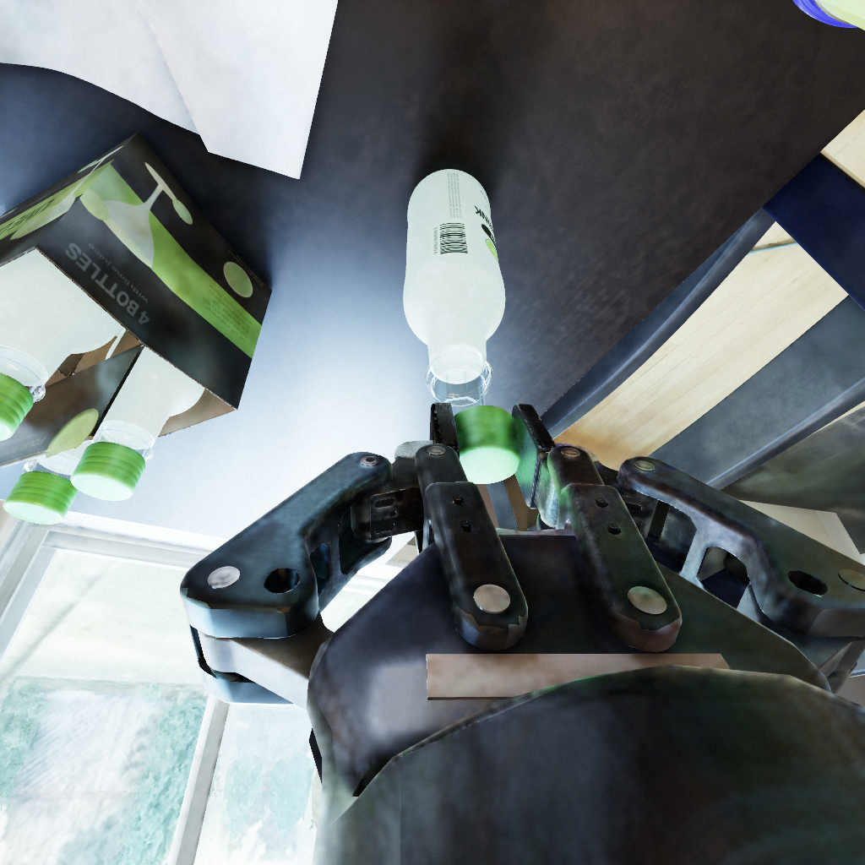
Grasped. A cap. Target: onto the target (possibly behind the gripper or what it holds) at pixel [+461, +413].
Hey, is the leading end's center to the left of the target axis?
no

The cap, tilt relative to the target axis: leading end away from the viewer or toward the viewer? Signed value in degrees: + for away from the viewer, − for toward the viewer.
0

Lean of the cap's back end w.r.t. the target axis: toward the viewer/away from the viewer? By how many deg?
0°

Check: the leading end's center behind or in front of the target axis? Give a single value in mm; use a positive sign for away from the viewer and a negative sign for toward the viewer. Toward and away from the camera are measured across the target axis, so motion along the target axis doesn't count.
-3.7

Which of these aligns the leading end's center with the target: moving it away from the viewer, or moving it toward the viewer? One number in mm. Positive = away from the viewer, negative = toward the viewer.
3.7
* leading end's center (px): (481, 426)
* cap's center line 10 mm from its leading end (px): (483, 448)
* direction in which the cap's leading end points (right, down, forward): [-0.02, -0.79, 0.61]
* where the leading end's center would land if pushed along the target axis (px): (479, 405)
